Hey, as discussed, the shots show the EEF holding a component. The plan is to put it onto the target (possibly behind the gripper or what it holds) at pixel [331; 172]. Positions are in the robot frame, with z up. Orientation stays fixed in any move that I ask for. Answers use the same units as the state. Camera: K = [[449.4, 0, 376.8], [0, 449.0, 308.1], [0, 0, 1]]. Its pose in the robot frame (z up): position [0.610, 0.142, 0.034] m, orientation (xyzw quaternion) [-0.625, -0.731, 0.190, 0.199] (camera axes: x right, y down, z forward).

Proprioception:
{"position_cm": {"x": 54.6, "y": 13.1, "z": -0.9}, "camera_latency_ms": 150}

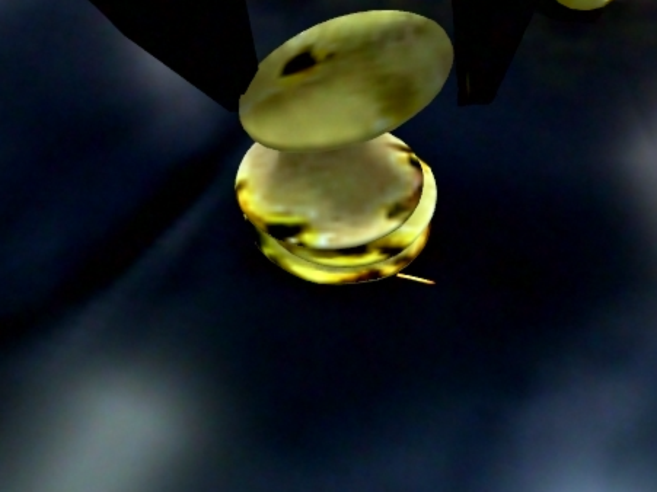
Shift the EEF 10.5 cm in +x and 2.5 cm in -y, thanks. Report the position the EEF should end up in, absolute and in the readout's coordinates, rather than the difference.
{"x": 65.1, "y": 10.6, "z": -0.9}
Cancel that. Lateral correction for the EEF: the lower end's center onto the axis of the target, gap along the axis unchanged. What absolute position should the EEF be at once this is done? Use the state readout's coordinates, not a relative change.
{"x": 54.7, "y": 12.9, "z": -0.9}
